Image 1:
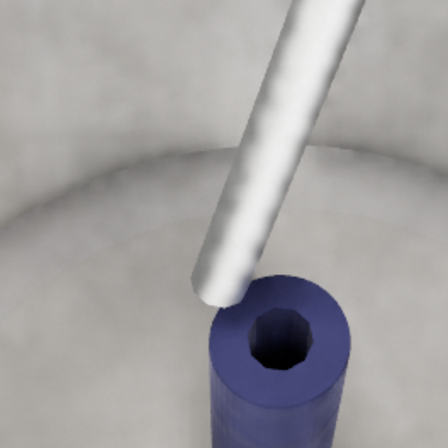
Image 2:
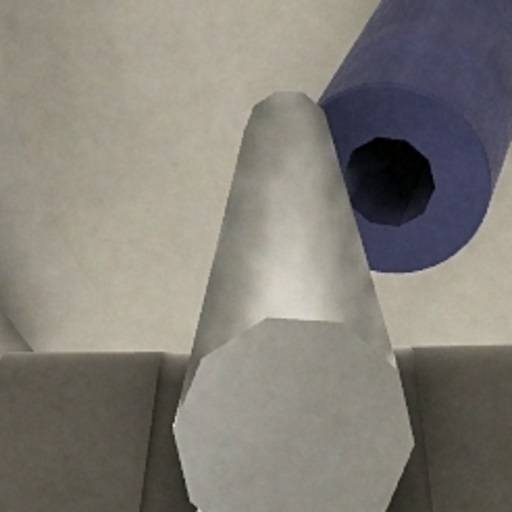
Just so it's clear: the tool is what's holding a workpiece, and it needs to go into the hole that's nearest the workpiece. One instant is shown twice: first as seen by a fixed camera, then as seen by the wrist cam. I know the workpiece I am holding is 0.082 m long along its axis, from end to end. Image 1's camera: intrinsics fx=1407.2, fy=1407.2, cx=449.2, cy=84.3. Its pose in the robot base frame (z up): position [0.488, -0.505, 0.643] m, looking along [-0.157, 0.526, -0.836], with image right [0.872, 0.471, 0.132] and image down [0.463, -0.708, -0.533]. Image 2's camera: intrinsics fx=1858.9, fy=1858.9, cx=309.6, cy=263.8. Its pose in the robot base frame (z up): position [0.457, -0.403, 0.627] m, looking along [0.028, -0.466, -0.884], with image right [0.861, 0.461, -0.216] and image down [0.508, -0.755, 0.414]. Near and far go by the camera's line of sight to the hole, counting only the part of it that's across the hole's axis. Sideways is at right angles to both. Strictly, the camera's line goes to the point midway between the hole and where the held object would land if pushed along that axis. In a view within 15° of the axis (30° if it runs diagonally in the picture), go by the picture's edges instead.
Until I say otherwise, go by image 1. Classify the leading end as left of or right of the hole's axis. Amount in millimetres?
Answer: left, 6.3 mm
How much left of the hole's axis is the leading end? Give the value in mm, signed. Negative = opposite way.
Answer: +6.3
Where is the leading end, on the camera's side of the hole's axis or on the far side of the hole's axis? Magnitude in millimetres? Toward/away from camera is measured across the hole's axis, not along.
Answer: far side, 4.5 mm
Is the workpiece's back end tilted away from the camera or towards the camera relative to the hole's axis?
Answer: away
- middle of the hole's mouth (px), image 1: (280, 338)
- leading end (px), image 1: (218, 284)
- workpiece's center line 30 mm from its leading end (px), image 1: (304, 65)
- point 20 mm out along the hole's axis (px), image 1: (287, 251)
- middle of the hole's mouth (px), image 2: (388, 182)
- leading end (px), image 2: (286, 133)
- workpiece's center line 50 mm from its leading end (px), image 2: (290, 242)
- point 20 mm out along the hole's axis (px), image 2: (328, 308)
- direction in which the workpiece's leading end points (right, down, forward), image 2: [-0.02, -0.16, 0.99]
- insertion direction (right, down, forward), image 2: [0.22, -0.41, 0.88]
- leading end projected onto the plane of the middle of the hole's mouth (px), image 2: (296, 118)
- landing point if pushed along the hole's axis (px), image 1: (219, 296)
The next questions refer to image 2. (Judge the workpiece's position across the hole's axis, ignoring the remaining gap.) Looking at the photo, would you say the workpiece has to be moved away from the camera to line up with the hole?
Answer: Yes
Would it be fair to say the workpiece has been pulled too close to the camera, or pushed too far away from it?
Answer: pulled
